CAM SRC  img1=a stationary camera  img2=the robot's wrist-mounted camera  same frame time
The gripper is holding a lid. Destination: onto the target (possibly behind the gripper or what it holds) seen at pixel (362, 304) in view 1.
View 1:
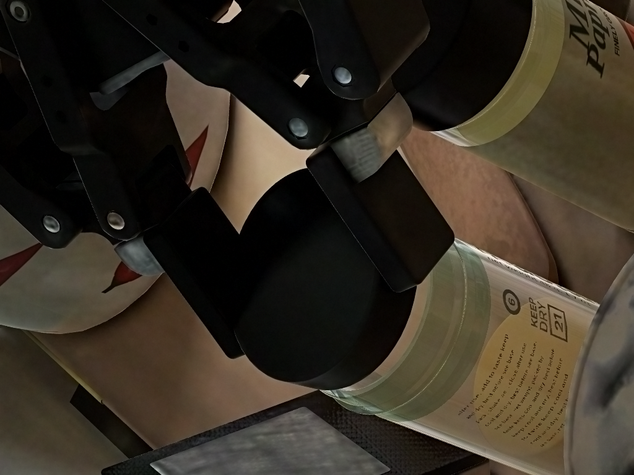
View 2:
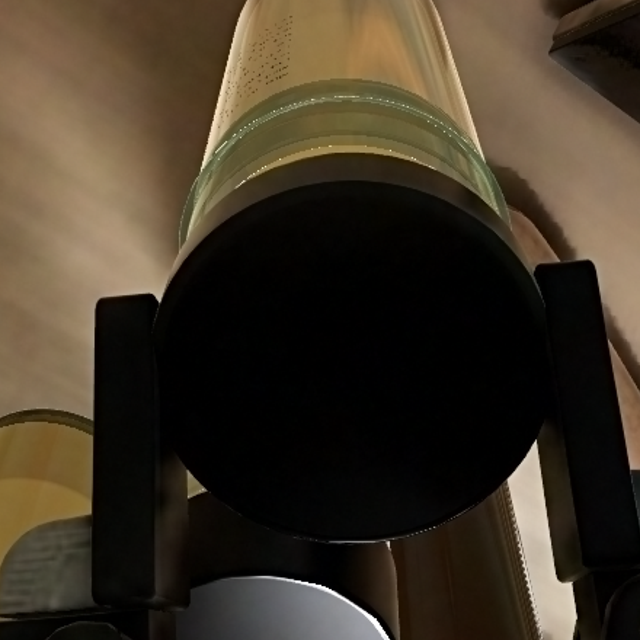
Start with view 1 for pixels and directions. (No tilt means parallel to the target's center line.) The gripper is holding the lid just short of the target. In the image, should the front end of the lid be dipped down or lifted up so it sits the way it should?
down

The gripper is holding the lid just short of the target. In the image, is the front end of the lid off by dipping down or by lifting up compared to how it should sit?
up

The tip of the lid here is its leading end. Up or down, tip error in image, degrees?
Up 7°

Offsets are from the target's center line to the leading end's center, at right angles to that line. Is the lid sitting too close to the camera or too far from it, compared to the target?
Too far

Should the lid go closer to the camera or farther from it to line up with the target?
Closer

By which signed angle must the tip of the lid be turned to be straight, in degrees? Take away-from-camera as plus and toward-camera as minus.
-5°

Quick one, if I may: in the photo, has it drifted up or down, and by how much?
Up, 2.7 mm
